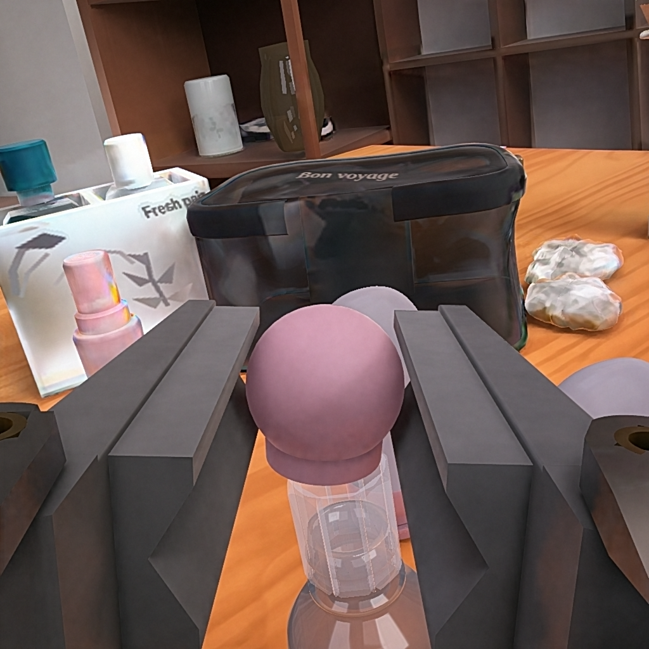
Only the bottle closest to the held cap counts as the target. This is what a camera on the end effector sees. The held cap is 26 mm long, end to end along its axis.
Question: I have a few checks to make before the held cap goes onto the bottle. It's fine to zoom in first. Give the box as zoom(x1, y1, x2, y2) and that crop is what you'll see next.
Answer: zoom(170, 250, 540, 620)
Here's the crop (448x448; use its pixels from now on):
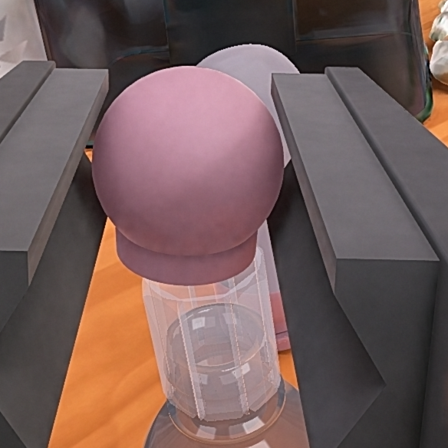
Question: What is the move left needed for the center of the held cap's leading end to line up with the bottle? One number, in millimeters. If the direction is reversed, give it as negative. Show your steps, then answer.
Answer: Leading end at [186, 247], bottle at [202, 263]
Gap along the axis ≈ 4.8 mm
Pushed straight on, it lands at [191, 276]
Its miss has a component of 13.0 px left
Scale that way ≈ 7.06 px/mm
Offset = 13.0 / 7.06 = 1.8 mm
=> -1.8
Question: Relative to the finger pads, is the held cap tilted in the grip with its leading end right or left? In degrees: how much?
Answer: 0 degrees
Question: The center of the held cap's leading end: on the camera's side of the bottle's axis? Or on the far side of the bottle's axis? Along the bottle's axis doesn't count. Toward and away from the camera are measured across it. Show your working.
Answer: Leading end at [186, 247], bottle at [202, 263]
Gap along the axis ≈ 4.8 mm
Pushed straight on, it lands at [191, 276]
Its miss has a component of 10.1 px towards the camera
Scale that way ≈ 4.19 px/mm
Offset = 10.1 / 4.19 = 2.4 mm
=> camera's side
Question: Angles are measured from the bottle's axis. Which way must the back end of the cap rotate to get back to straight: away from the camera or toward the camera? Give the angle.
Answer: Toward the camera, 2°
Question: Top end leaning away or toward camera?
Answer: away
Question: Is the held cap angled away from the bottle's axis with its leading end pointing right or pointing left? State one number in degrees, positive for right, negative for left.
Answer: -10
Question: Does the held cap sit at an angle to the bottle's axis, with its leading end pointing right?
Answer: no
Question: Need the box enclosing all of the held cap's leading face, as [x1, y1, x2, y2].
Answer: [116, 213, 256, 287]
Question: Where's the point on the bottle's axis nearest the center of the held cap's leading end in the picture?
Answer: [197, 235]
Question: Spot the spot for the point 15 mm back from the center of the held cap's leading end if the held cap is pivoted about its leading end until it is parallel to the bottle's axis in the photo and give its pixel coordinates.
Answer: [168, 152]
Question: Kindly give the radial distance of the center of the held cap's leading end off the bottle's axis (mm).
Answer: 3.0
